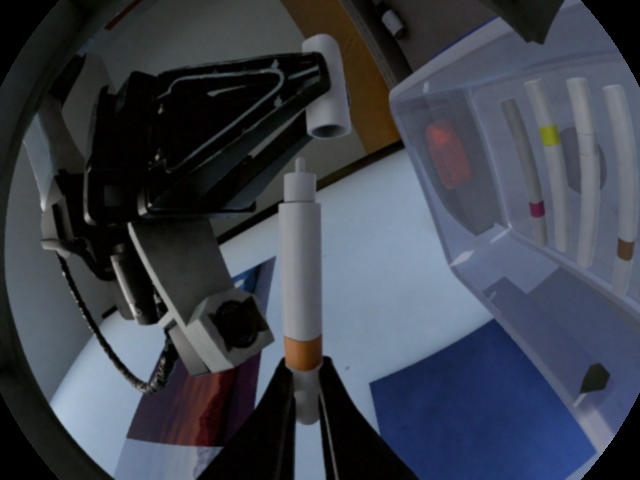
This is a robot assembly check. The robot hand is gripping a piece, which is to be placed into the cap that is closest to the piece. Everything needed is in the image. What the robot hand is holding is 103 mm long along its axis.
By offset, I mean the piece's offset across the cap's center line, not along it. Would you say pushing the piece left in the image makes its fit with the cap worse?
Yes

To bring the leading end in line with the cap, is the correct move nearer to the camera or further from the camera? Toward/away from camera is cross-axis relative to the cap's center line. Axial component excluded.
nearer

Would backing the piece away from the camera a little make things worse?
Yes

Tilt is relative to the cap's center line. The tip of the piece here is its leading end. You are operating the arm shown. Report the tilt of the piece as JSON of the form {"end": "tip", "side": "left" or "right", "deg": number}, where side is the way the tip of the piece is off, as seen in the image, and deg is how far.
{"end": "tip", "side": "right", "deg": 4}

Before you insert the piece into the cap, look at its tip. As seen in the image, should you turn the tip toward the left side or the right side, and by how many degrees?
The left side, 4 degrees
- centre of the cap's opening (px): (329, 131)
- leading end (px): (300, 157)
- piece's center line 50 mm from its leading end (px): (302, 305)
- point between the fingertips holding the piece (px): (306, 365)
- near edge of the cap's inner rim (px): (330, 124)
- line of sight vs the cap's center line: 69 deg
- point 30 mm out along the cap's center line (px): (337, 227)
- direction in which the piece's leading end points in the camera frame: [-0.01, -1.00, -0.08]
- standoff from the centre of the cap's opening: 5.8 mm
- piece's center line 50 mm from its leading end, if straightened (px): (312, 306)
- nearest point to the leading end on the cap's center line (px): (331, 149)
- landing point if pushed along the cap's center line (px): (298, 140)
